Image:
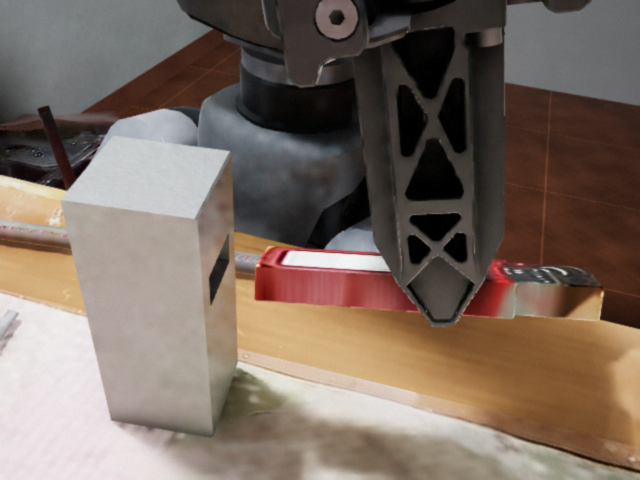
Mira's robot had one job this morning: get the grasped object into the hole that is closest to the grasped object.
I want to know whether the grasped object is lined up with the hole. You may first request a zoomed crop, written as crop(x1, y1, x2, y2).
crop(200, 140, 450, 390)
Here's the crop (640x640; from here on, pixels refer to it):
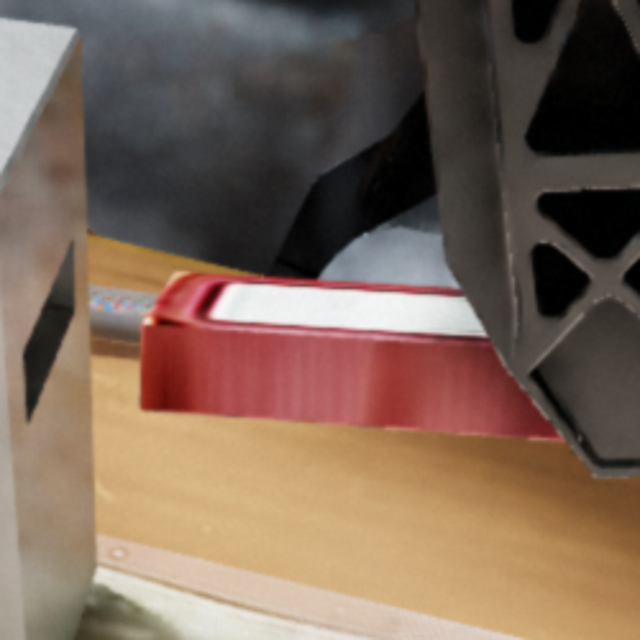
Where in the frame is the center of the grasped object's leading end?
[150, 337]
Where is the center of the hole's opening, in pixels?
[50, 330]
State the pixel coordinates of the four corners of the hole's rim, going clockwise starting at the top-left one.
[73, 237], [75, 309], [27, 427], [22, 353]
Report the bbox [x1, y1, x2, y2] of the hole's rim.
[22, 237, 75, 427]
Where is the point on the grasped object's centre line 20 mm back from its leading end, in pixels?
[335, 350]
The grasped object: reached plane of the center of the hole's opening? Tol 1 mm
No
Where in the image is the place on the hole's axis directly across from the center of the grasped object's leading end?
[149, 344]
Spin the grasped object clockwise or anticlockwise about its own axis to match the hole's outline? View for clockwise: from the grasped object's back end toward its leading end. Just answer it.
Anticlockwise
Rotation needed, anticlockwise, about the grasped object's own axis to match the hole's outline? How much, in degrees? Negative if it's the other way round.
22.6
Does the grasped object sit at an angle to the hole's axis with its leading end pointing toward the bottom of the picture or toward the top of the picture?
Down
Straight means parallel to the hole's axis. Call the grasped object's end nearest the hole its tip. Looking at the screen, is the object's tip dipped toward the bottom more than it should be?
Yes
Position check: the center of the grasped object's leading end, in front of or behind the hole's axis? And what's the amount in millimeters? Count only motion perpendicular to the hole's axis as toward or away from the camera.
0.2 mm behind
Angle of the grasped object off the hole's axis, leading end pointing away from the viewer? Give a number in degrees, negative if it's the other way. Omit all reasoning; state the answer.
3.8
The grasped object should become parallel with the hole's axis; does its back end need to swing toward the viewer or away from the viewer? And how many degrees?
3.8° away
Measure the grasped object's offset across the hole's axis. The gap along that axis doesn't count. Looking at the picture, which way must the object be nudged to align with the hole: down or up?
Down
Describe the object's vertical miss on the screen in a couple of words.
Too far up
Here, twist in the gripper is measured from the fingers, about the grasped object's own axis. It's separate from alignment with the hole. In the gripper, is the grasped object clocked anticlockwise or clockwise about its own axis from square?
Clockwise
